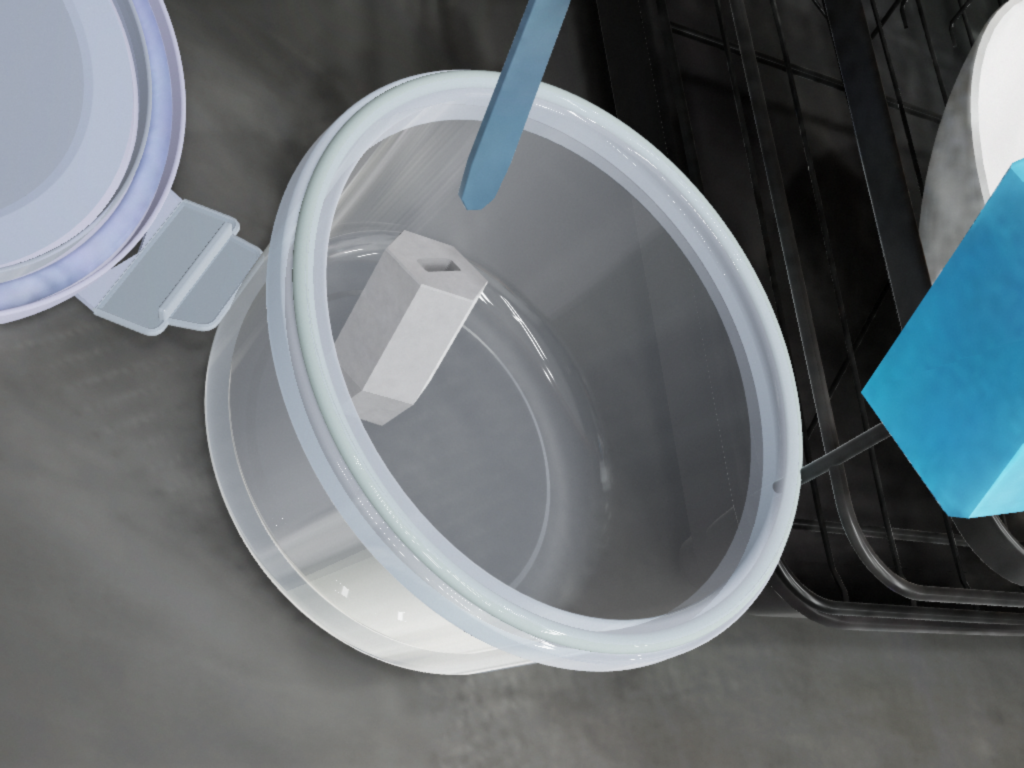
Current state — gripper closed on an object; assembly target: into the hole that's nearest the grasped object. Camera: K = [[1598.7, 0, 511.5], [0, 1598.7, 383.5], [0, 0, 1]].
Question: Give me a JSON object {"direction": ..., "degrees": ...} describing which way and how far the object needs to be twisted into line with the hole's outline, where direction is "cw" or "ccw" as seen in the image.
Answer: {"direction": "ccw", "degrees": 14}
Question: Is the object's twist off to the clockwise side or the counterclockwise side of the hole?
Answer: clockwise
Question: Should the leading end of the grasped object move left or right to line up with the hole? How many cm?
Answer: 0.04 cm left
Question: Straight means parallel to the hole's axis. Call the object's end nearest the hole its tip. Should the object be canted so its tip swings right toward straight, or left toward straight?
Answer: Left
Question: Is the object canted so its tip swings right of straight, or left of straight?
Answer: Right
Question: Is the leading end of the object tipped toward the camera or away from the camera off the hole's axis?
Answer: Away
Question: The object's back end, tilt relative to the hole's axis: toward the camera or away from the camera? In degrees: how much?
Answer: 7° toward
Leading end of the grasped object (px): [471, 207]
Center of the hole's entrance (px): [438, 264]
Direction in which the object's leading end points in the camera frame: [-0.30, 0.76, 0.57]
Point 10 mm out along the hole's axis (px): [456, 231]
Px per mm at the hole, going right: 4.1
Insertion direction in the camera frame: [-0.47, 0.76, 0.46]
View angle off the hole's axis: 65°
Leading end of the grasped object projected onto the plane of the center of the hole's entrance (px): [439, 265]
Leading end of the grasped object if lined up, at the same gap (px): [470, 207]
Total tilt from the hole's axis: 11°
